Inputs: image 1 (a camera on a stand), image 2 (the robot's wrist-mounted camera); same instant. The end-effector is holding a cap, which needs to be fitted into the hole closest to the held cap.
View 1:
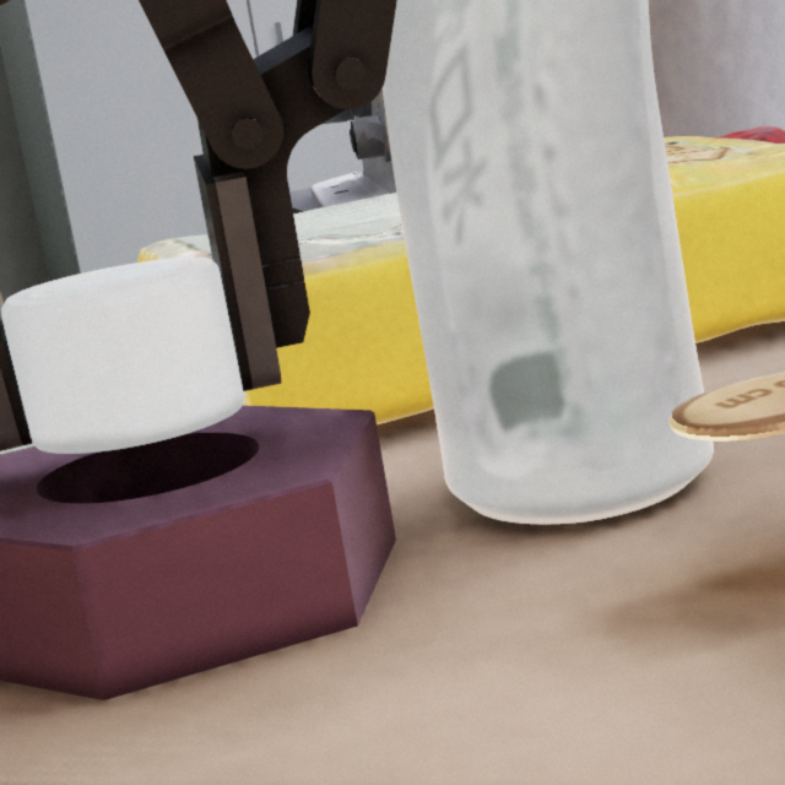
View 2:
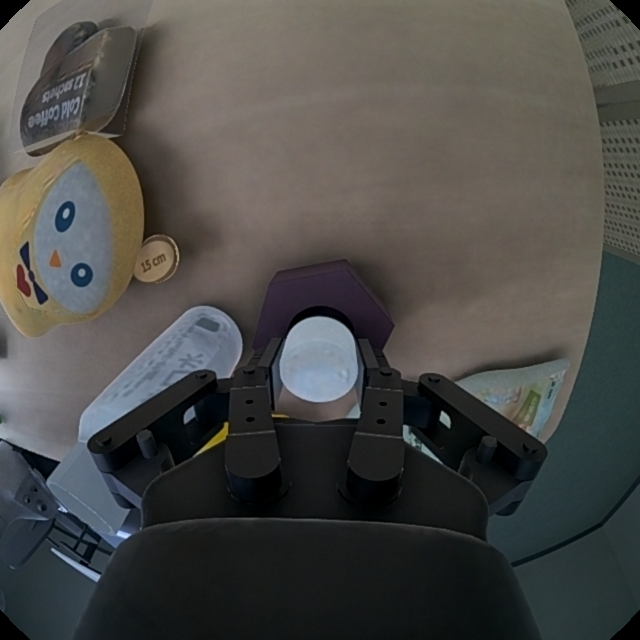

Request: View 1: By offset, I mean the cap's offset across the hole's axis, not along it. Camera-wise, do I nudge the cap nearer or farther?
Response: nearer
